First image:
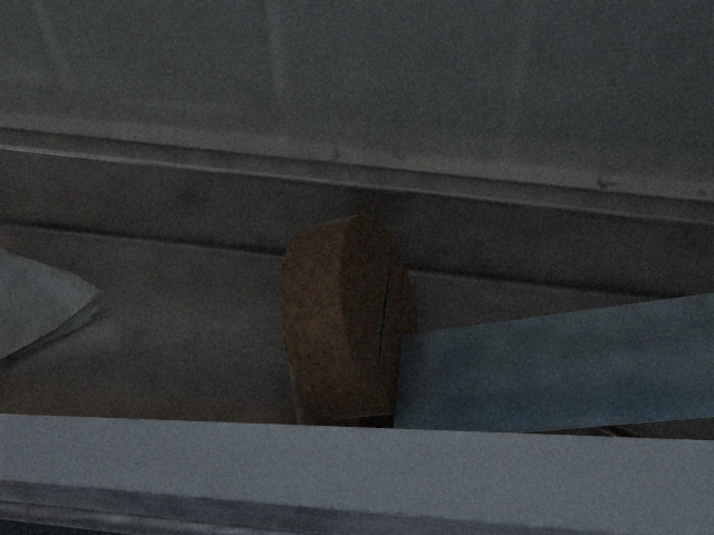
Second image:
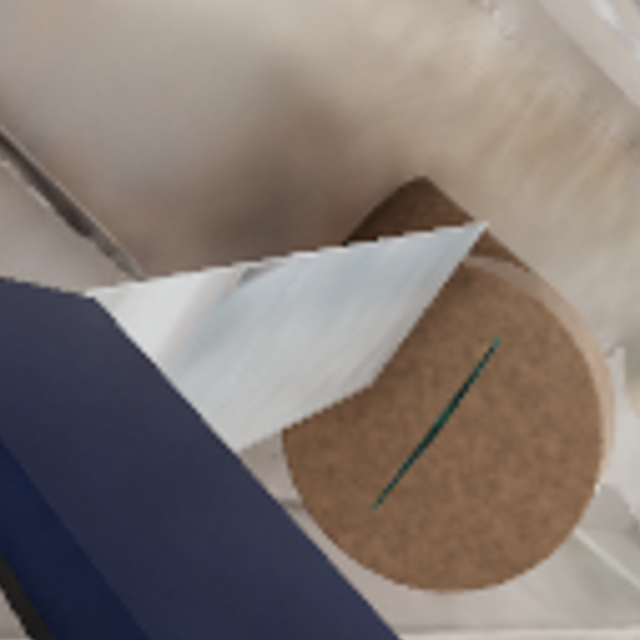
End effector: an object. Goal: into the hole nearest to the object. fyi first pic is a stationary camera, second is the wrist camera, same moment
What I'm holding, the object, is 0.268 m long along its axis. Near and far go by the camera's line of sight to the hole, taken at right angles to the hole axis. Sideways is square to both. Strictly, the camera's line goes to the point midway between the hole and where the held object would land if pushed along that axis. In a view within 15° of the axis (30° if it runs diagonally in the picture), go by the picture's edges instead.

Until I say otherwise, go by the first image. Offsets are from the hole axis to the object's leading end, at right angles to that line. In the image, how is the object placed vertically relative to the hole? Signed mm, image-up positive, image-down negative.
-30.2 mm
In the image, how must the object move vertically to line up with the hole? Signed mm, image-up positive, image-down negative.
+30.2 mm
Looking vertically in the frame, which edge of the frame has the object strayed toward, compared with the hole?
The bottom edge
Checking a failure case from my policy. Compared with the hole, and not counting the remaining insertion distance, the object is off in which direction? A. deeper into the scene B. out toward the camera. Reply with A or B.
A
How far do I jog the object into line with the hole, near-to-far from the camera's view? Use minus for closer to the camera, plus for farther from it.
-2.1 mm
